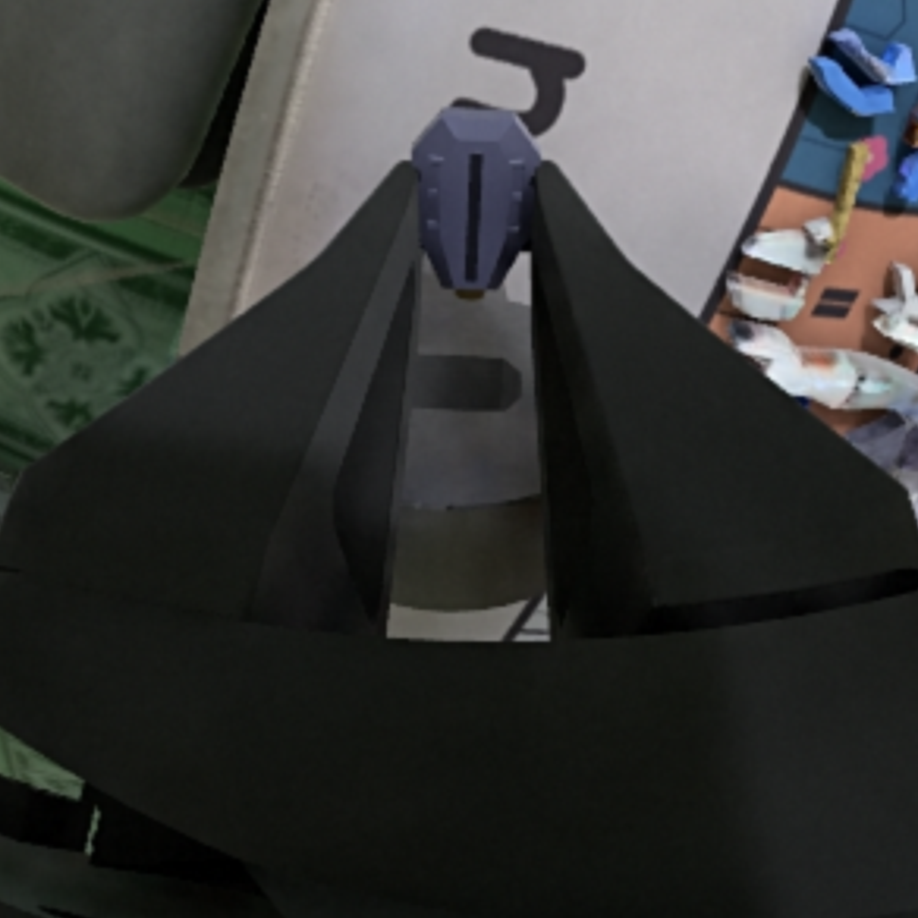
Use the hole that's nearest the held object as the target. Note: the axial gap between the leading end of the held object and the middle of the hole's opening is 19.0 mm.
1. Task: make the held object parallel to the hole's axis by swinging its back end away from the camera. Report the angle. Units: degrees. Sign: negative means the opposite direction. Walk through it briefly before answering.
Leading end at (469, 292)
20 mm back along its center line: (475, 171)
If it were straight, that would be at (475, 169)
The difference has a component of 1.7 px nearer to the camera
At about 2.58 px/mm, that's 1.7 / 2.58 = 0.7 mm
Its back end leans asin(0.7 / 20) = 2° that way, so its leading end points further from the camera
=> +2

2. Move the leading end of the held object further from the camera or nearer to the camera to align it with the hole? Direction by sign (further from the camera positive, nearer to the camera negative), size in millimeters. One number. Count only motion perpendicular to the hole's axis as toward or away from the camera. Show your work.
Leading end at (469, 292), hole at (453, 381)
Gap along the axis ≈ 19.0 mm
Pushed straight in, it lands at (464, 391)
Its miss has a component of 9.5 px nearer to the camera
Scale that way ≈ 3.59 px/mm
Offset = 9.5 / 3.59 = 2.6 mm
=> +2.6

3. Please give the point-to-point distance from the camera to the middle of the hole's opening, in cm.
13.5 cm
